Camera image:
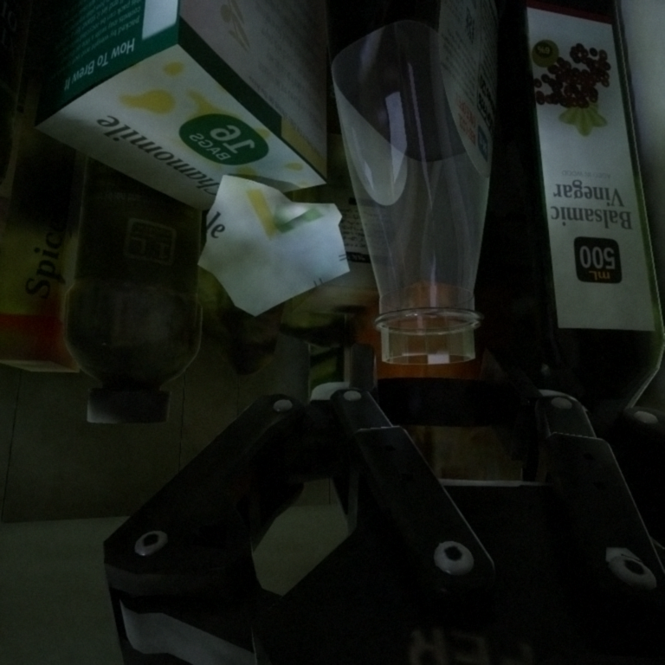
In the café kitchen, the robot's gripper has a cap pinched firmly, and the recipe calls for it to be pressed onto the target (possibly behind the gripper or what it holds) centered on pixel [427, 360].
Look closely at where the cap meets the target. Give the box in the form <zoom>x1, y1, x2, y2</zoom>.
<zoom>310, 280, 490, 460</zoom>
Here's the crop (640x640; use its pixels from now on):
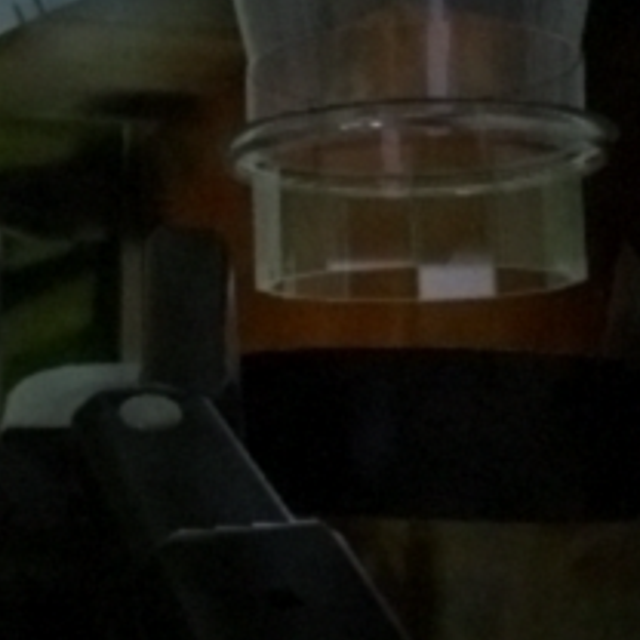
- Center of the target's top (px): (417, 286)
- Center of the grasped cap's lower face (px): (423, 358)
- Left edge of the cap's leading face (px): (229, 357)
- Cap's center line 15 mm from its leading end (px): (426, 513)
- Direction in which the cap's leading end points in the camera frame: [0.02, -0.99, 0.16]
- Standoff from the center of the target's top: 7.9 mm
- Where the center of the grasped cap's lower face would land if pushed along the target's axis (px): (421, 279)
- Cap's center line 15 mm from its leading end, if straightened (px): (428, 514)
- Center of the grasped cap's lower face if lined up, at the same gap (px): (419, 363)

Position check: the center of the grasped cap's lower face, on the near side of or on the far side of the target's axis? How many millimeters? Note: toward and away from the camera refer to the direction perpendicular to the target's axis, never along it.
Unclear from this view: somewhere between 15.0 mm to the near side and 3.0 mm to the near side. I'd look again from closer, or from another side.

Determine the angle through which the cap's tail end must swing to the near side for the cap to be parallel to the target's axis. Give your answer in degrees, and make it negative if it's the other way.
1
